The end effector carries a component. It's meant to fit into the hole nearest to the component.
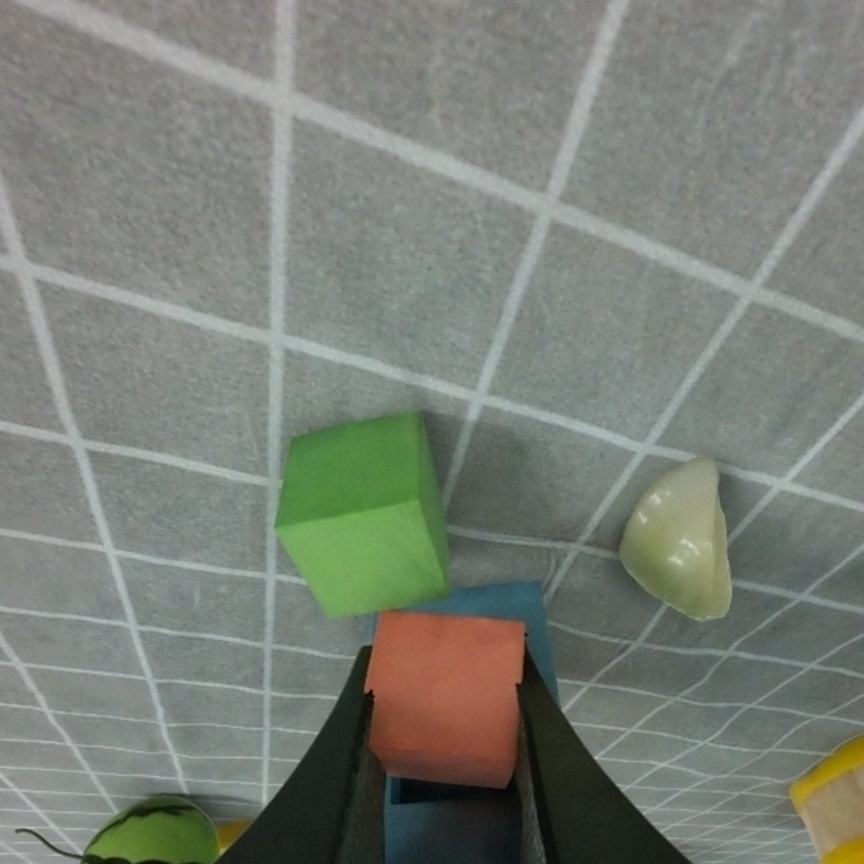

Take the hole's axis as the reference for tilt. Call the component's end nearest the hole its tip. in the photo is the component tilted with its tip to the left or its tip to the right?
left
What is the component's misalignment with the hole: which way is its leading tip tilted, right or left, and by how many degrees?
Left, 4 degrees
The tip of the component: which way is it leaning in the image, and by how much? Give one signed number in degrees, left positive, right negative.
4°
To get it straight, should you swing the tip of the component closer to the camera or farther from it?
closer
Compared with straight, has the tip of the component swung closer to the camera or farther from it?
farther
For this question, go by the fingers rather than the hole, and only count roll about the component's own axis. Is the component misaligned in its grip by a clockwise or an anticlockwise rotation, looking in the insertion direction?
Clockwise
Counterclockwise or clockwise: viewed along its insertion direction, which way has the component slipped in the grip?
It has slipped clockwise in the grip.
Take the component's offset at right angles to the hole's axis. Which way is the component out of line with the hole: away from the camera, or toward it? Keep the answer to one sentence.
It is out of line away from the camera.
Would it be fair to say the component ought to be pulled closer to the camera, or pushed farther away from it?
pulled
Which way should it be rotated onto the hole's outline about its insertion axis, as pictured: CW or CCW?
CCW
